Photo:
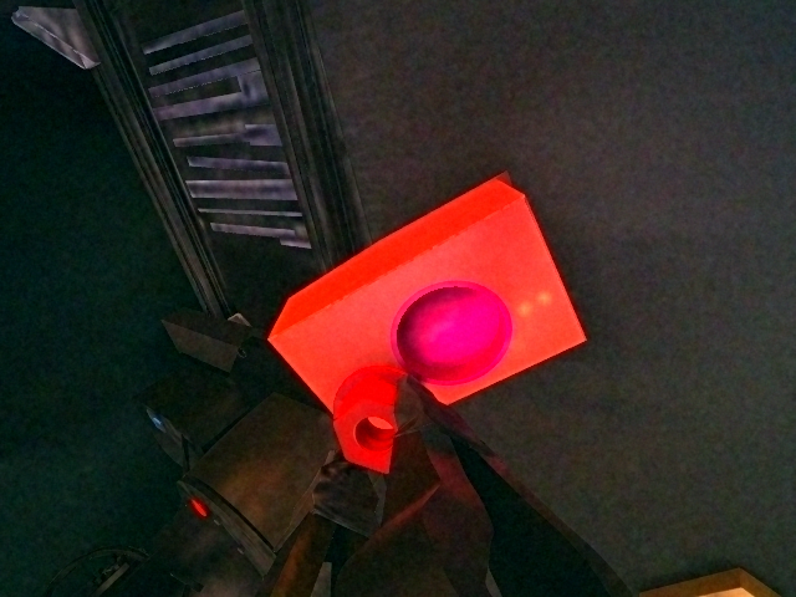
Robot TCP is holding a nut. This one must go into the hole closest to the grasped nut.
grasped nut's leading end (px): [384, 412]
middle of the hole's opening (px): [451, 336]
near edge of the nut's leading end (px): [378, 364]
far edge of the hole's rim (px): [454, 380]
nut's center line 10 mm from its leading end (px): [377, 429]
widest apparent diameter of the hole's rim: 110 px
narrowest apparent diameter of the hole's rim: 93 px
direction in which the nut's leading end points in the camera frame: [0.17, -0.24, 0.95]
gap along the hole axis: 13.6 mm
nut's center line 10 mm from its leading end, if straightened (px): [384, 434]
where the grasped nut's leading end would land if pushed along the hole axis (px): [384, 386]
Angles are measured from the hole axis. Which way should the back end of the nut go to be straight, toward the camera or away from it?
Away from the camera, by 13°.
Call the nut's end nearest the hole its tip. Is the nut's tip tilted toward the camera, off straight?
No.
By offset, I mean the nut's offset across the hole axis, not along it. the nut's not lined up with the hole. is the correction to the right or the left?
to the right
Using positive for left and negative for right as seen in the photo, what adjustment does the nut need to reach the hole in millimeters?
-26.2 mm
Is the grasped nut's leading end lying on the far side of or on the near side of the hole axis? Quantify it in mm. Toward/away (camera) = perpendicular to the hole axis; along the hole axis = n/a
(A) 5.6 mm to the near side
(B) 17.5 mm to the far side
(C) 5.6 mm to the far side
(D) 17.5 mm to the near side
B
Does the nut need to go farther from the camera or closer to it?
Closer to the camera, by 17.5 mm.
